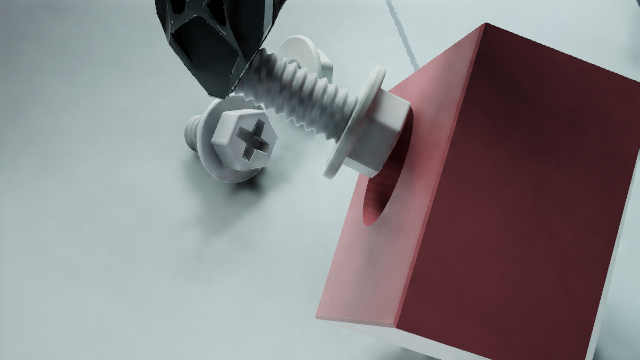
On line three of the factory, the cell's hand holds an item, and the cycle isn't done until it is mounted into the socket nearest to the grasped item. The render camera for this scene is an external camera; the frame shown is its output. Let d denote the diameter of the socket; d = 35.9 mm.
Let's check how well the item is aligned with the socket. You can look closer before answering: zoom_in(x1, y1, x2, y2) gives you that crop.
zoom_in(170, 0, 520, 350)
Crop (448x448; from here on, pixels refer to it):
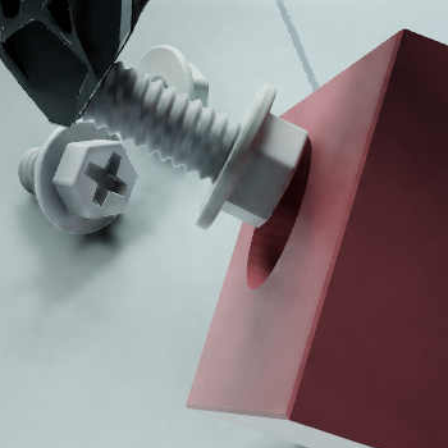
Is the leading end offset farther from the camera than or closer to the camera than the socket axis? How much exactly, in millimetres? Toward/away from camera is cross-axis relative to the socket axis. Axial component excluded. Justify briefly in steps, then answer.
Leading end at (285, 182), socket at (277, 212)
Gap along the axis ≈ 2.1 mm
Pushed straight in, it lands at (294, 185)
Its miss has a component of 6.5 px closer to the camera
Scale that way ≈ 1.05 px/mm
Offset = 6.5 / 1.05 = 6.2 mm
=> 6.2 mm closer
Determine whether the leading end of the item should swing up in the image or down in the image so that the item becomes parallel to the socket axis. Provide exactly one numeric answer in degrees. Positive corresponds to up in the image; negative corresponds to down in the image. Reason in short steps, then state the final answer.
Leading end at (285, 182)
30 mm back along its center line: (160, 119)
If it were straight, that would be at (154, 135)
The difference has a component of 16.4 px up in the image
At about 4.72 px/mm, that's 16.4 / 4.72 = 3.5 mm
Its rear end leans asin(3.5 / 30) = 7° that way, so its leading end points down in the image
=> 7
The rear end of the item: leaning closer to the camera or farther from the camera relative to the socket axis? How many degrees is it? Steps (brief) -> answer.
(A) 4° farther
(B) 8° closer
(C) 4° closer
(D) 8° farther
If it were straight, the item would be seen about 77° from end-on
It's seen about 85° from end-on
Its rear end leans 85 - 77 = 8° farther from the camera, so its leading end points closer to the camera
=> D
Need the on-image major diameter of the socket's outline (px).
163
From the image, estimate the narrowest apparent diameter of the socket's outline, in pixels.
37
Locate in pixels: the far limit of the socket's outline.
(261, 205)
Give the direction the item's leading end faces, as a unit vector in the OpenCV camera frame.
[0.90, 0.44, 0.04]
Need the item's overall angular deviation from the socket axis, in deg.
10
